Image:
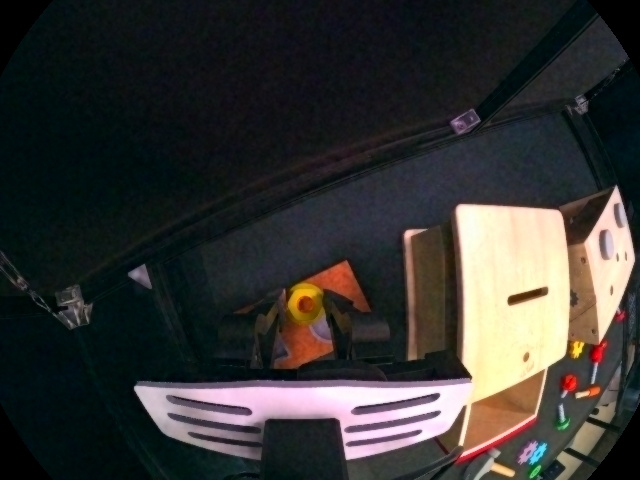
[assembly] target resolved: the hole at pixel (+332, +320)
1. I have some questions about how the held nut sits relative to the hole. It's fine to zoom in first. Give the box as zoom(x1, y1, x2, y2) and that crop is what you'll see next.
zoom(240, 230, 410, 400)
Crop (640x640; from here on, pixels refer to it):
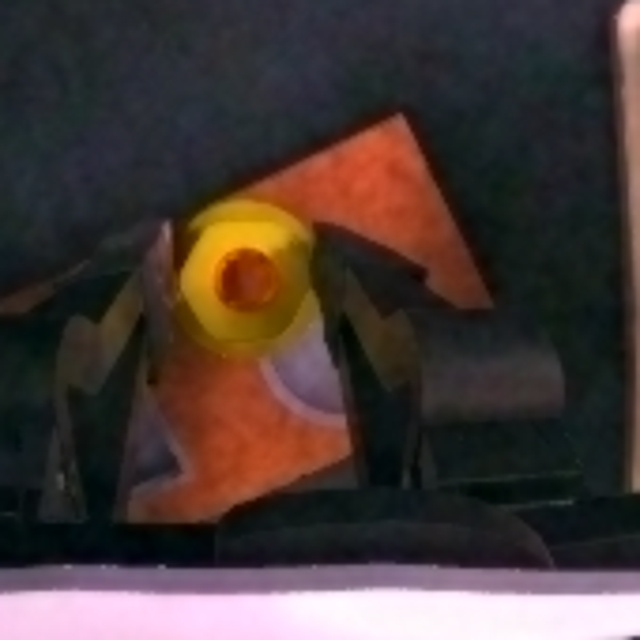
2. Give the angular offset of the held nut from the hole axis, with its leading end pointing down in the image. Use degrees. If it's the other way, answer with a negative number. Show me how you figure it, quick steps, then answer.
Leading end at [245, 279]
10 mm back along its center line: [245, 280]
If it were straight, that would be at [245, 284]
The difference has a component of 4.6 px up in the image
At about 4.75 px/mm, that's 4.6 / 4.75 = 1.0 mm
Its tail end leans asin(1.0 / 10) = 6° that way, so its leading end points down in the image
Answer: 6
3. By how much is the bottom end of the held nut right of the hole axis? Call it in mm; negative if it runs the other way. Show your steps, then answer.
Leading end at [245, 279], hole at [347, 341]
Gap along the axis ≈ 24.9 mm
Pushed straight in, it lands at [244, 268]
Its miss has a component of 103.1 px left
Scale that way ≈ 4.08 px/mm
Offset = 103.1 / 4.08 = 25.3 mm
Answer: -25.3
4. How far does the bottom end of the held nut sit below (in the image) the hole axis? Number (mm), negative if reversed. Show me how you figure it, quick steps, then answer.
Leading end at [245, 279], hole at [347, 341]
Gap along the axis ≈ 24.9 mm
Pushed straight in, it lands at [244, 268]
Its miss has a component of 73.1 px up in the image
Scale that way ≈ 3.99 px/mm
Offset = 73.1 / 3.99 = 18.3 mm
Answer: -18.3
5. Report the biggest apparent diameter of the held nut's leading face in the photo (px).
159 px
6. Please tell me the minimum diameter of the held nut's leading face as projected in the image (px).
156 px
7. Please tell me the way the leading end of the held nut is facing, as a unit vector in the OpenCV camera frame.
[-0.06, 0.25, 0.97]
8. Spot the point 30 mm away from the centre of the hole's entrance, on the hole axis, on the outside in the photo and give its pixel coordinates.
[363, 364]
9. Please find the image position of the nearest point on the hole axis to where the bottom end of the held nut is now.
[360, 359]
